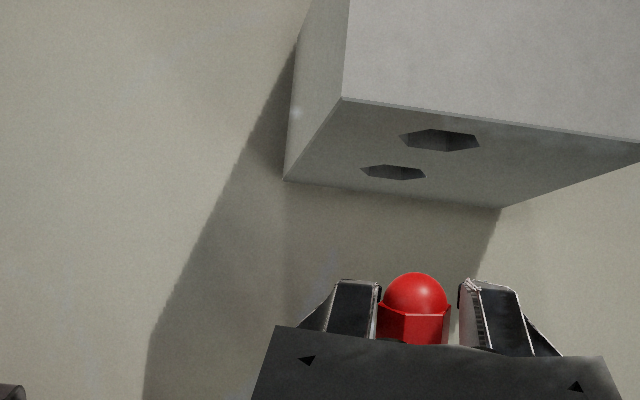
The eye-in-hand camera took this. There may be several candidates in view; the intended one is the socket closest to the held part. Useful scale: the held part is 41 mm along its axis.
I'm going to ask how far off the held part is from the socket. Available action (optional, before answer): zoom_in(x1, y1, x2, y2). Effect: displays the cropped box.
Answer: zoom_in(240, 40, 600, 400)
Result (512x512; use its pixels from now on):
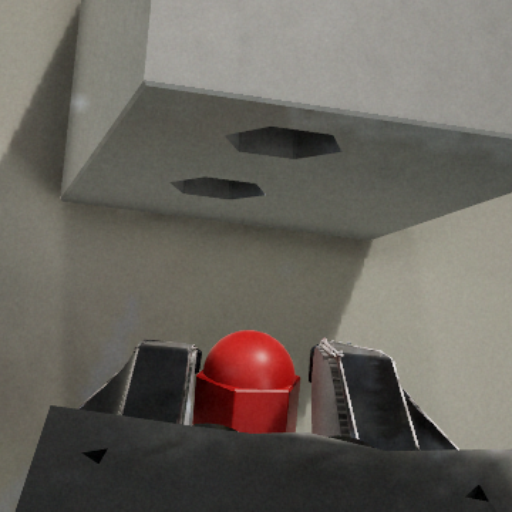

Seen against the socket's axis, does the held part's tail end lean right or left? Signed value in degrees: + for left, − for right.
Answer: 1

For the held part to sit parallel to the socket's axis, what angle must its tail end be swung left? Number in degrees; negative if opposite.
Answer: -1

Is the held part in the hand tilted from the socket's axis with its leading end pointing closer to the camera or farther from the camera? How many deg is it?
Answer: Closer, 19°

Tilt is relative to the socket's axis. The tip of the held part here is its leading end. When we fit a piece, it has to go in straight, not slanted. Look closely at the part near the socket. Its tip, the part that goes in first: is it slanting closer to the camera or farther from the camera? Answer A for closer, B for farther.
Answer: A

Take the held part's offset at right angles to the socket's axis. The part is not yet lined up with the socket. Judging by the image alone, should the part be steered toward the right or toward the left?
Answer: Toward the right

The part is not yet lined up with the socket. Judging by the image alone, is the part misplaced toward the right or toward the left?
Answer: Toward the left

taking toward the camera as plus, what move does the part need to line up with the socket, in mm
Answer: -5.7 mm

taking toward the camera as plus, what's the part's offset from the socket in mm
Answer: +5.7 mm

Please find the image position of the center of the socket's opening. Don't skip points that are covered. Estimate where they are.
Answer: [283, 143]

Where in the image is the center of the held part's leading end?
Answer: [252, 331]

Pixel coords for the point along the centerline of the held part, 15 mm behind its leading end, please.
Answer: [244, 429]

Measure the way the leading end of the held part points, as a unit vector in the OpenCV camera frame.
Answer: [0.06, -0.99, -0.16]

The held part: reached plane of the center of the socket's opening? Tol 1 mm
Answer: No

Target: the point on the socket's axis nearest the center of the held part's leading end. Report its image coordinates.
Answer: [270, 336]

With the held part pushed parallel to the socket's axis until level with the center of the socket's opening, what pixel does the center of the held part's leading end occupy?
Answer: [267, 133]
